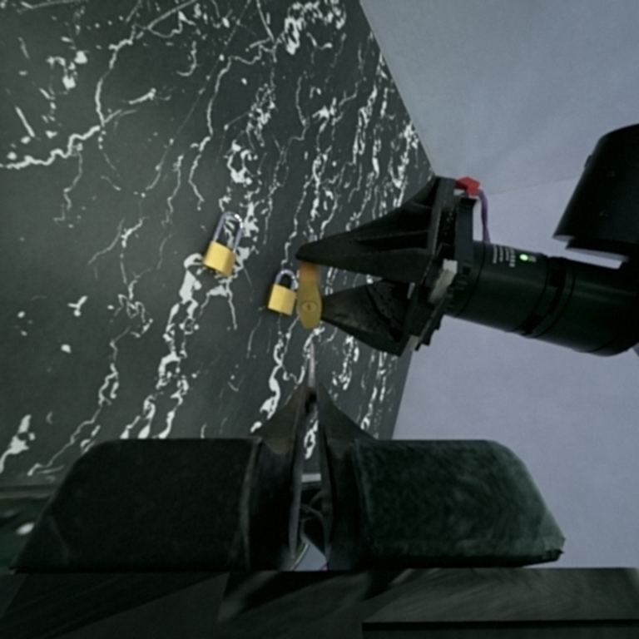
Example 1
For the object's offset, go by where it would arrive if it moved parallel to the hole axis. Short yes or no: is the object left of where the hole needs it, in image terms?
No
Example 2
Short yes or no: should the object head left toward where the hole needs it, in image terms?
Yes
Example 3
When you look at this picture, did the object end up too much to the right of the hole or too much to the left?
right
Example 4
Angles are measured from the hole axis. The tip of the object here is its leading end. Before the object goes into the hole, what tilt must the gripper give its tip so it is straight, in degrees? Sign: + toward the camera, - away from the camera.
-22°
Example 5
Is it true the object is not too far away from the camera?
Yes
